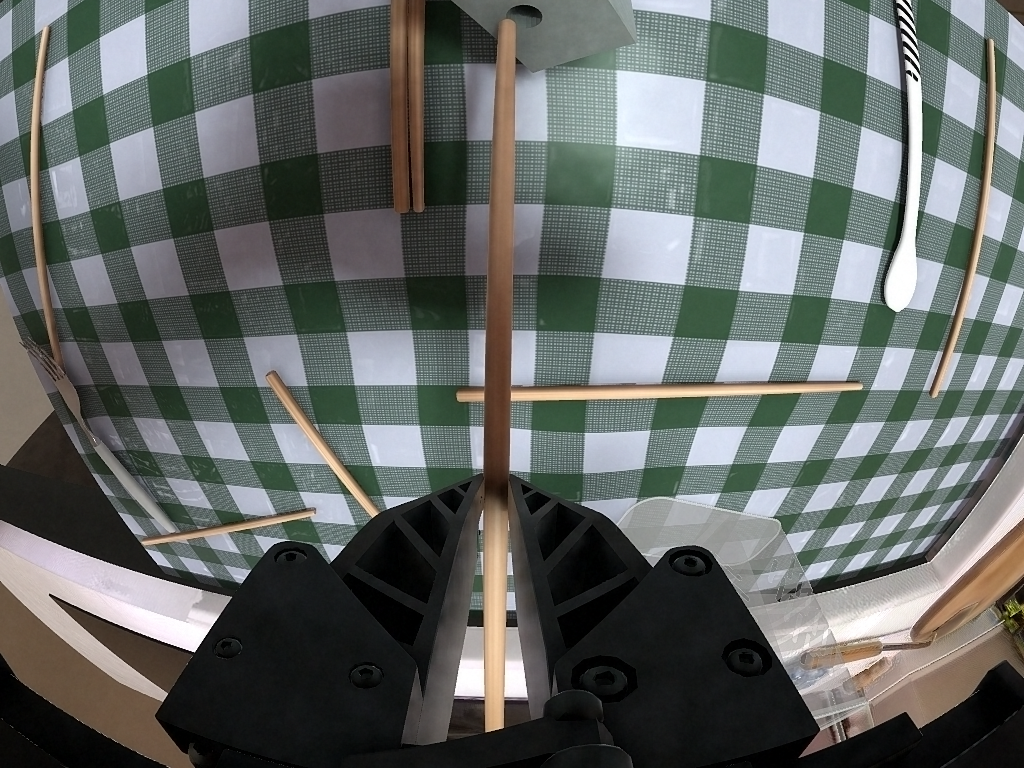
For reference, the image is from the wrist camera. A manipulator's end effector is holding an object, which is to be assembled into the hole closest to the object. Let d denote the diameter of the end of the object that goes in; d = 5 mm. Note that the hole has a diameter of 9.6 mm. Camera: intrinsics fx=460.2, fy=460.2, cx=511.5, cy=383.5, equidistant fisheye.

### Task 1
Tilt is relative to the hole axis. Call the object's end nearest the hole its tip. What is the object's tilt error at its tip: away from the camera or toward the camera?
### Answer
The tip is off by 9.0° toward the camera.

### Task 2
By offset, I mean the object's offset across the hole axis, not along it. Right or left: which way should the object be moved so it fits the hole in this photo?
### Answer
right

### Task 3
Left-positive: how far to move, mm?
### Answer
-4 mm
